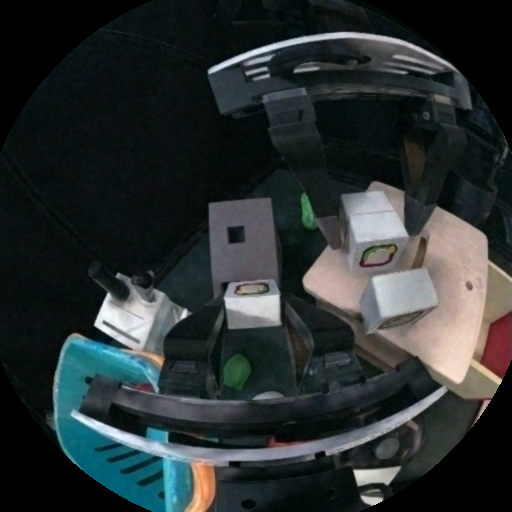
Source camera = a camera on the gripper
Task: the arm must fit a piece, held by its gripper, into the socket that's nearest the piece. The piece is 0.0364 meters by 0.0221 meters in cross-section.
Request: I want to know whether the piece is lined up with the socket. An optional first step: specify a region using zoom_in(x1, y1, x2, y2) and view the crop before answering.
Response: zoom_in(180, 220, 310, 350)
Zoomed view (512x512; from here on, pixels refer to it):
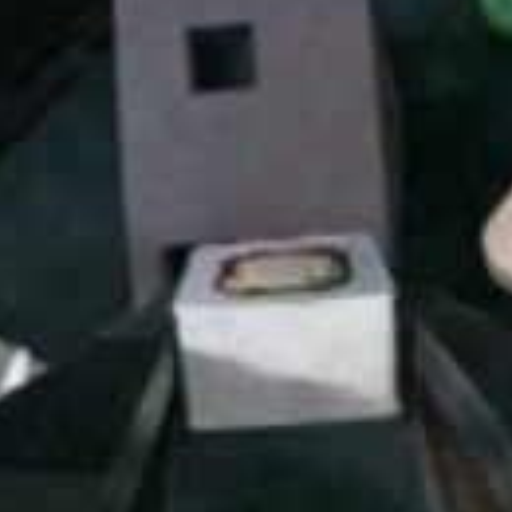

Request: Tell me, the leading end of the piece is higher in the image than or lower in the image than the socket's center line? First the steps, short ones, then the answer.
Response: Leading end at (286, 290), socket at (238, 288)
Gap along the axis ≈ 37.0 mm
Pushed straight in, it lands at (287, 273)
Its miss has a component of 14.9 px up in the image
Scale that way ≈ 3.84 px/mm
Offset = 14.9 / 3.84 = 3.9 mm
=> Higher

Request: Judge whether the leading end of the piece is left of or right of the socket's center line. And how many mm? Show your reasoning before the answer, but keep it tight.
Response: Leading end at (286, 290), socket at (238, 288)
Gap along the axis ≈ 37.0 mm
Pushed straight in, it lands at (287, 273)
Its miss has a component of 49.5 px right
Scale that way ≈ 3.88 px/mm
Offset = 49.5 / 3.88 = 12.8 mm
=> Right, 12.8 mm

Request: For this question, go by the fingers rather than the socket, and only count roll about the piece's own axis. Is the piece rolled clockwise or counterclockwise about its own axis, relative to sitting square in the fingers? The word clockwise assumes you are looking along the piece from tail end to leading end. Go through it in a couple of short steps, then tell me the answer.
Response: Across its leading end, its midline runs from (200, 295) to (372, 283)
Square in the fingers, that would run from (199, 291) to (372, 287)
So it's rolled about 3° counterclockwise
=> Counterclockwise

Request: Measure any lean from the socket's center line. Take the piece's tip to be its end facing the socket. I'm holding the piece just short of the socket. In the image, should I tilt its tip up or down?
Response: Down

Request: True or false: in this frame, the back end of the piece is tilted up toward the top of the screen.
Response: False

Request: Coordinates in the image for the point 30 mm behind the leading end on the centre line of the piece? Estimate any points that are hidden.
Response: (288, 349)

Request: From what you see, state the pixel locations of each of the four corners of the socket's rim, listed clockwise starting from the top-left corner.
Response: (159, 245), (309, 234), (317, 329), (167, 339)

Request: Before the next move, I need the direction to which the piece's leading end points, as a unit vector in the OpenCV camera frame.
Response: [-0.03, -0.15, 0.99]

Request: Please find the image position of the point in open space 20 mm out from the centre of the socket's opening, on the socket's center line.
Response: (231, 297)

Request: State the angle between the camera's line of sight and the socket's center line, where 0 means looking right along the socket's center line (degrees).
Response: 8 degrees
